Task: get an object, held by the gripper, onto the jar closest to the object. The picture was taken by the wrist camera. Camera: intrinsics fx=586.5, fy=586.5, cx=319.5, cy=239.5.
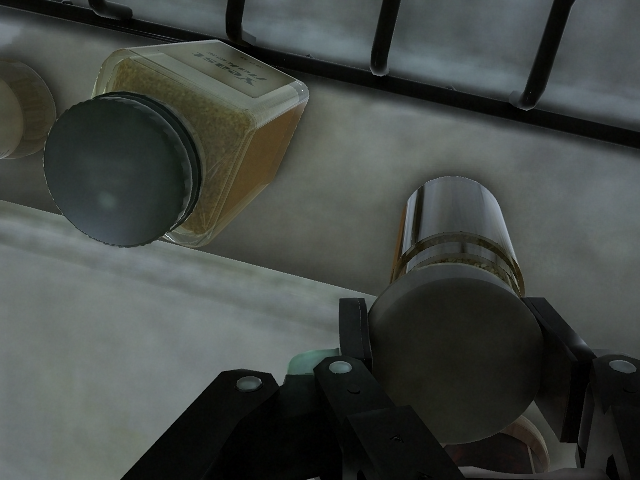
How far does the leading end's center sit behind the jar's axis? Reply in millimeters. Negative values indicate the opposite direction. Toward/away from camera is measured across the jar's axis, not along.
-3.3
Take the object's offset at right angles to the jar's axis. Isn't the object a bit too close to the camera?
Yes
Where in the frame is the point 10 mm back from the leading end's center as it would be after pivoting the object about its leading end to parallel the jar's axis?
(445, 363)
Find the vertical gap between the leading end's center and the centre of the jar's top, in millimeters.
24.4 mm
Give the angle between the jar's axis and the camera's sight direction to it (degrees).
27 degrees
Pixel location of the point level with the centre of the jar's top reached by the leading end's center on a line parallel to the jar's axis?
(444, 302)
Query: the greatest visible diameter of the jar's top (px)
132 px
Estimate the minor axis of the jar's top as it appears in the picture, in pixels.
113 px
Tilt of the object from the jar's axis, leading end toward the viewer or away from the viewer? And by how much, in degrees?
Away, 6 degrees
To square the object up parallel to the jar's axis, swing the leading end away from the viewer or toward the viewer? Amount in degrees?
Toward, 6 degrees
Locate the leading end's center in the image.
(445, 343)
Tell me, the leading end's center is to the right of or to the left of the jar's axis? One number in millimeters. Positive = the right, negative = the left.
-3.6
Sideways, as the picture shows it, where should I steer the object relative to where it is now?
Further right
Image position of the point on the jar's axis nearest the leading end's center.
(459, 353)
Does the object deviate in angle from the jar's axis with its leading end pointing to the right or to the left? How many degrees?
Left, 11 degrees
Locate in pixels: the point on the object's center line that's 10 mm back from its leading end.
(452, 359)
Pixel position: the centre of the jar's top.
(456, 312)
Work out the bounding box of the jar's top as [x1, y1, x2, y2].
[392, 252, 523, 367]
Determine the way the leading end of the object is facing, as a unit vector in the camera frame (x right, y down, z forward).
[0.01, -0.23, 0.97]
